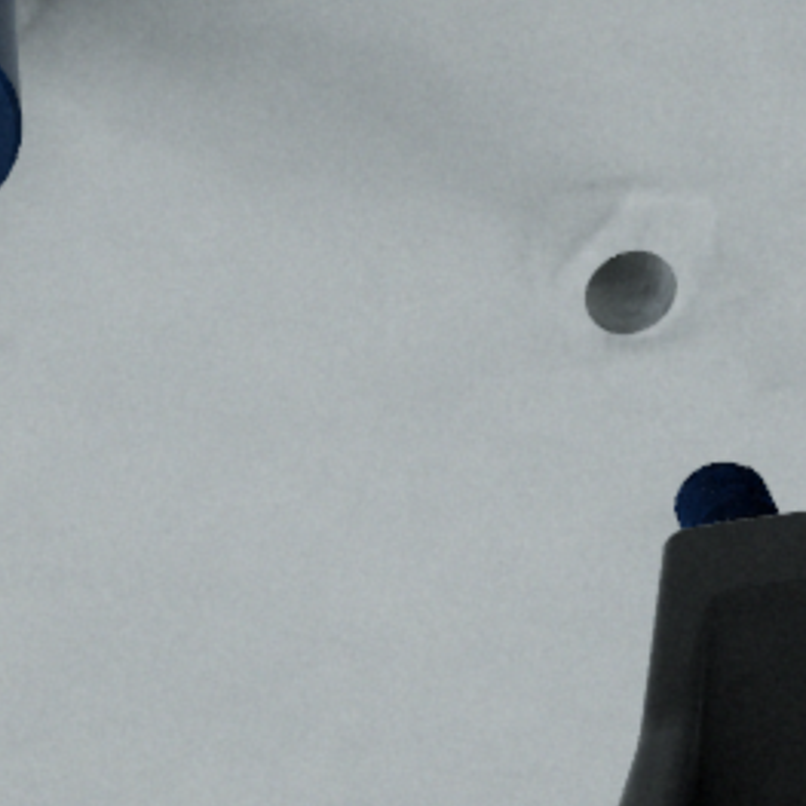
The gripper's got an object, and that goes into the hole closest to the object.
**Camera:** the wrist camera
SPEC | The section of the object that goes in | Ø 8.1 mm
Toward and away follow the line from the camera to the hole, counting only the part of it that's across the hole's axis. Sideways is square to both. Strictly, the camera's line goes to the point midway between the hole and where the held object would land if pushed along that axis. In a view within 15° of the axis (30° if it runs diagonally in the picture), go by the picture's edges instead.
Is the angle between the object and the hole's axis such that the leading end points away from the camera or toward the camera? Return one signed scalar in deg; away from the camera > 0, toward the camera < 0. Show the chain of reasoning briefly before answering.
Leading end at [721, 501]
10 mm back along its center line: [746, 559]
If it were straight, that would be at [757, 570]
The difference has a component of 14.4 px toward the camera
At about 9.67 px/mm, that's 14.4 / 9.67 = 1.5 mm
Its tail end leans asin(1.5 / 10) = 9° that way, so its leading end points away from the camera
Final answer: 9
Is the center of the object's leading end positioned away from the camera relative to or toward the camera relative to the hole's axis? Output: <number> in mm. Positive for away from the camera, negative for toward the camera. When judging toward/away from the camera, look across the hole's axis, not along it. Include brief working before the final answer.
Leading end at [721, 501], hole at [631, 293]
Gap along the axis ≈ 31.2 mm
Pushed straight in, it lands at [629, 321]
Its miss has a component of 23.7 px away from the camera
Scale that way ≈ 8.75 px/mm
Offset = 23.7 / 8.75 = 2.7 mm
Final answer: 2.7
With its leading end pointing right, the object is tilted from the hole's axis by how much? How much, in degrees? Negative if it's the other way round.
2
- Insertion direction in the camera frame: [-0.29, -0.40, 0.87]
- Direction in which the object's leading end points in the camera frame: [-0.20, -0.29, 0.94]
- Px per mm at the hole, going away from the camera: 8.8
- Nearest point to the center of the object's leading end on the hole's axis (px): [724, 471]
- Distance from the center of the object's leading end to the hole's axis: 3.0 mm
